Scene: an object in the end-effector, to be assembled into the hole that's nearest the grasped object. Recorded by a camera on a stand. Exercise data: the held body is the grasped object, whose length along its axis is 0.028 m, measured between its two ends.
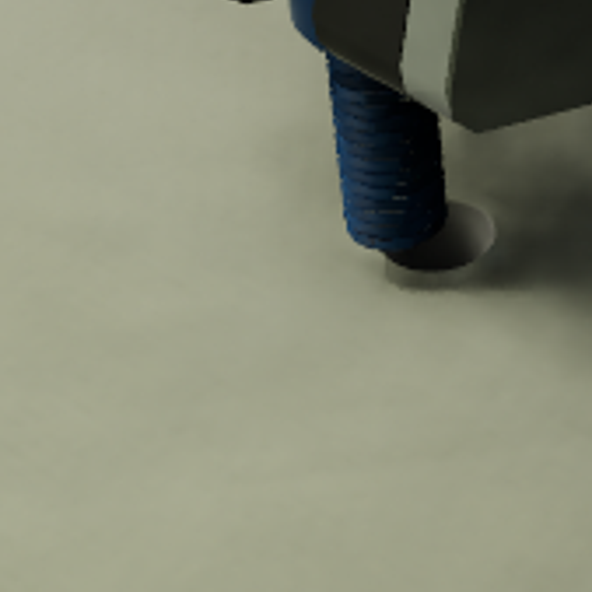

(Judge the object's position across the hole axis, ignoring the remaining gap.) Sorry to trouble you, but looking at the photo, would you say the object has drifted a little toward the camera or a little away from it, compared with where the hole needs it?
toward
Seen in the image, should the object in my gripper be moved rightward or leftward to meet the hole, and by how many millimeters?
Rightward, 3.0 mm
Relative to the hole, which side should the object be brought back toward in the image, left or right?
Right
